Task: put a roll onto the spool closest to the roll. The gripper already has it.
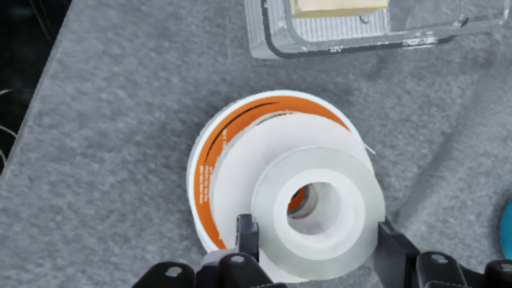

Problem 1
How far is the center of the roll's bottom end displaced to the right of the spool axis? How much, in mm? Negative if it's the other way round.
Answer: 0.5

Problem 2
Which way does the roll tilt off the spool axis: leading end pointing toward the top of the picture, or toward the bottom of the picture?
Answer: down

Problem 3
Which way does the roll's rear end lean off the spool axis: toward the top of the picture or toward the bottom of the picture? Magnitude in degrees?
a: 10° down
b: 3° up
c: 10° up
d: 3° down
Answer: b

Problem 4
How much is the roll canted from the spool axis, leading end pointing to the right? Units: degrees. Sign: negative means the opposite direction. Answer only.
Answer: 11

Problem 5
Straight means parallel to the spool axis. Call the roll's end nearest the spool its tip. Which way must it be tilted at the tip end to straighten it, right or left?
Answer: left
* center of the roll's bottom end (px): (310, 206)
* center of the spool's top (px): (299, 199)
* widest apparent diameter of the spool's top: 171 px
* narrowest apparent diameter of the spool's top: 159 px
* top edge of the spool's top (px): (299, 112)
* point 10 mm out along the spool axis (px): (306, 204)
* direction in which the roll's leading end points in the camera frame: [-0.03, -0.02, 1.00]
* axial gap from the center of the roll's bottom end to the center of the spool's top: 14.0 mm
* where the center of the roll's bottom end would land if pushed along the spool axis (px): (300, 199)
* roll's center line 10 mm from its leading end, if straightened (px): (319, 211)
